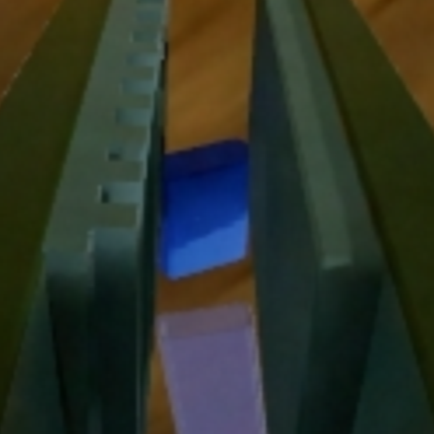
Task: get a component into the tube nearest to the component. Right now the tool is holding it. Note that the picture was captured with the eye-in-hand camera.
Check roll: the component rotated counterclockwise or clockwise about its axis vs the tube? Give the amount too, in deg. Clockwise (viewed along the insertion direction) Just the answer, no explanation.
23° counterclockwise
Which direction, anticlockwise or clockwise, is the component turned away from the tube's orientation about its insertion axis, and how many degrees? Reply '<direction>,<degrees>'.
anticlockwise,23
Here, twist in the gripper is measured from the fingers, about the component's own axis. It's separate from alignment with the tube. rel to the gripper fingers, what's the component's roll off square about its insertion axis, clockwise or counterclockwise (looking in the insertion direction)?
counterclockwise
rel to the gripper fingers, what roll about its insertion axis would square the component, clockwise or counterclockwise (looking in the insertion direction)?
clockwise
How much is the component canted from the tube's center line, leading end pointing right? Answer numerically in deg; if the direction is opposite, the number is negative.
-8
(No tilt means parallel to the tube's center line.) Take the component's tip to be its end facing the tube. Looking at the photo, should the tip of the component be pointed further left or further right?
It should be pointed further right.
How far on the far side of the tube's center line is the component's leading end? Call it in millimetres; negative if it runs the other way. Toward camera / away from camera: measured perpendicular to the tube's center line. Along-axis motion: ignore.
0
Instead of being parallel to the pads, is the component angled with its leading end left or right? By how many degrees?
0°
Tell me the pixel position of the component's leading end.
(200, 260)
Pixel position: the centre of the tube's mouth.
(204, 321)
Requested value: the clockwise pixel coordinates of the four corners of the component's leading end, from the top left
(152, 262), (231, 240), (248, 258), (167, 282)
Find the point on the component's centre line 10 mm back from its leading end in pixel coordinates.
(203, 180)
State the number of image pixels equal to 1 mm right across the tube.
9.2
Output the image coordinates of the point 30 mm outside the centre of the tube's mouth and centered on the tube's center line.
(168, 79)
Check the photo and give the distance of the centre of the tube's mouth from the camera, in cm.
9.5 cm
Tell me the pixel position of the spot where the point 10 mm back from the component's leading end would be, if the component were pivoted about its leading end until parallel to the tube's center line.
(189, 181)
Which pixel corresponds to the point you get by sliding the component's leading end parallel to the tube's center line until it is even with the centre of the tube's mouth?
(209, 321)
